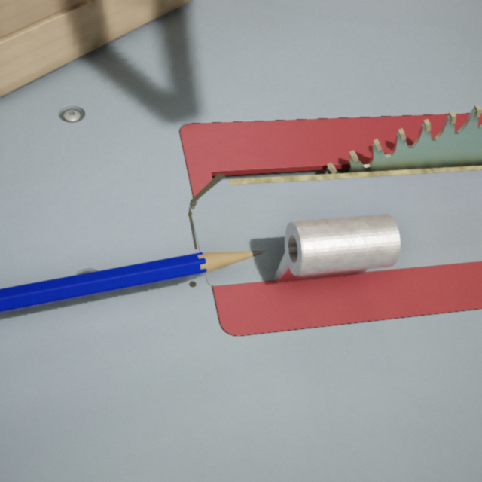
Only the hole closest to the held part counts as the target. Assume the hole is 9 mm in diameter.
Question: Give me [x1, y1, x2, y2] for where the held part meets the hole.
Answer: [190, 170, 340, 320]
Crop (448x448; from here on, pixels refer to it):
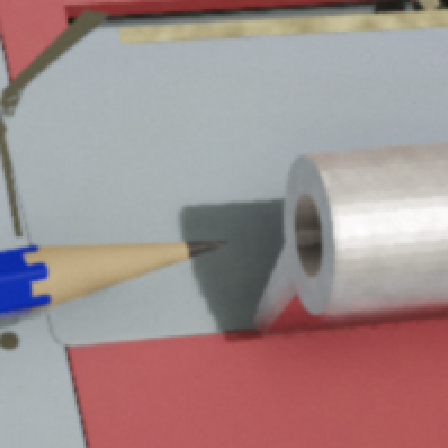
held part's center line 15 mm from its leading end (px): (86, 269)
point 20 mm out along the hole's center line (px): (122, 252)
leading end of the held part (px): (227, 242)
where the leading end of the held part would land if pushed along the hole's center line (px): (322, 233)
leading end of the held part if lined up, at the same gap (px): (215, 243)
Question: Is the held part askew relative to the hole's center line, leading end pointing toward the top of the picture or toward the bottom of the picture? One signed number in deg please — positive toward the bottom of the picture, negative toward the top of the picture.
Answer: -5
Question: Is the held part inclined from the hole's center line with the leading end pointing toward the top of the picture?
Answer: yes
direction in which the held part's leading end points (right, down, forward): [0.94, -0.17, 0.30]
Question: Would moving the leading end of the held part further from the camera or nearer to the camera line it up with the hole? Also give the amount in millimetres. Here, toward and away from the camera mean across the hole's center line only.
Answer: further, 4.5 mm
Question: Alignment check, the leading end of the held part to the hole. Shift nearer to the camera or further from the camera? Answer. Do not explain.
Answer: further
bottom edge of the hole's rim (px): (312, 278)
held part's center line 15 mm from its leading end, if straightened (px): (82, 255)
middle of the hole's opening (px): (308, 235)
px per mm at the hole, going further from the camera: 3.0
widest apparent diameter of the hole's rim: 85 px
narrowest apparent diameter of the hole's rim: 27 px
